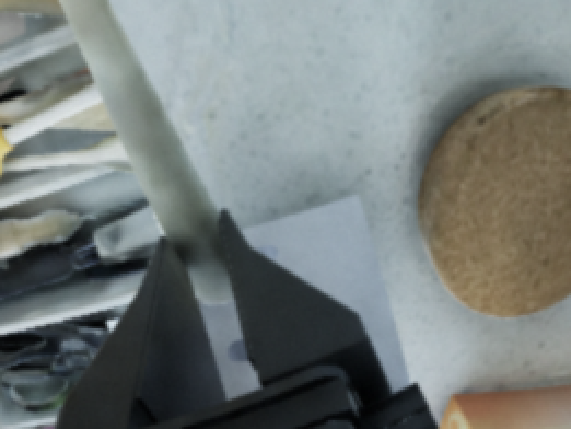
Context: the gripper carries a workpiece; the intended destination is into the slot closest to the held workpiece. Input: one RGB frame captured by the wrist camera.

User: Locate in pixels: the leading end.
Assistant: (229,297)

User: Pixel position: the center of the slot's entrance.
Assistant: (257,346)

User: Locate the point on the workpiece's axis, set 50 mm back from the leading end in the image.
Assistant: (168,177)

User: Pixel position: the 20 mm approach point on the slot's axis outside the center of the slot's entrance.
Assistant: (239,316)

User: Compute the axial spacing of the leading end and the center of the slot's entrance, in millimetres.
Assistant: 27.3 mm

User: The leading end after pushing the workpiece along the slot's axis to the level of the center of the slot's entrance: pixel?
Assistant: (255,339)

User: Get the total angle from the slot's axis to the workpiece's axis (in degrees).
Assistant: 7 degrees
